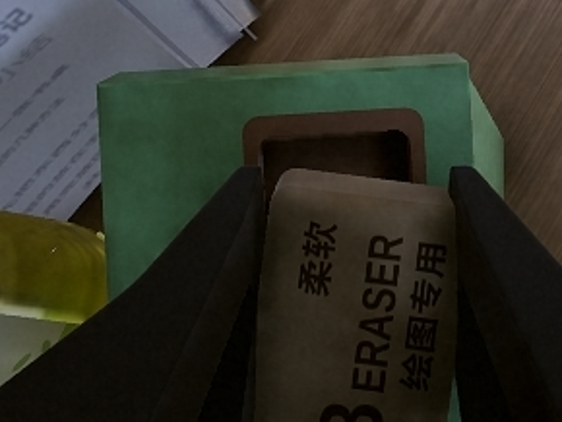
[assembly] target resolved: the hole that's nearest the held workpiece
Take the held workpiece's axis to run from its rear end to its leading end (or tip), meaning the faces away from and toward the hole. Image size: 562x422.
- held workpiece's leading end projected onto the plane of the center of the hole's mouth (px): (349, 249)
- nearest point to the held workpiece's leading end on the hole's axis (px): (341, 321)
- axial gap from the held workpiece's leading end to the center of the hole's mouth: 28.5 mm
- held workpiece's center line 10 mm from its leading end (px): (353, 348)
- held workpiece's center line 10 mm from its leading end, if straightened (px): (355, 350)
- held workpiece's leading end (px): (353, 318)

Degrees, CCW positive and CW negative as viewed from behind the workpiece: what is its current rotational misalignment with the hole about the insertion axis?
-10.5°

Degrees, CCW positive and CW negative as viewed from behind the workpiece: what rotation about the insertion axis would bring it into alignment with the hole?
10.5°

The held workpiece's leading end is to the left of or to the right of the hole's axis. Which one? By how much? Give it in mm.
1.7 mm right

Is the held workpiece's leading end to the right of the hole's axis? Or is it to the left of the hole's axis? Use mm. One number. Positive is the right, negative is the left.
+1.7
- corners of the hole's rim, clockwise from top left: (256, 138), (409, 129), (422, 364), (269, 374)

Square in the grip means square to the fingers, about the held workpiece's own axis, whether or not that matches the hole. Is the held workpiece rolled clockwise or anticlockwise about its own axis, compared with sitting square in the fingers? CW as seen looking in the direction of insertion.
clockwise
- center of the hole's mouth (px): (340, 251)
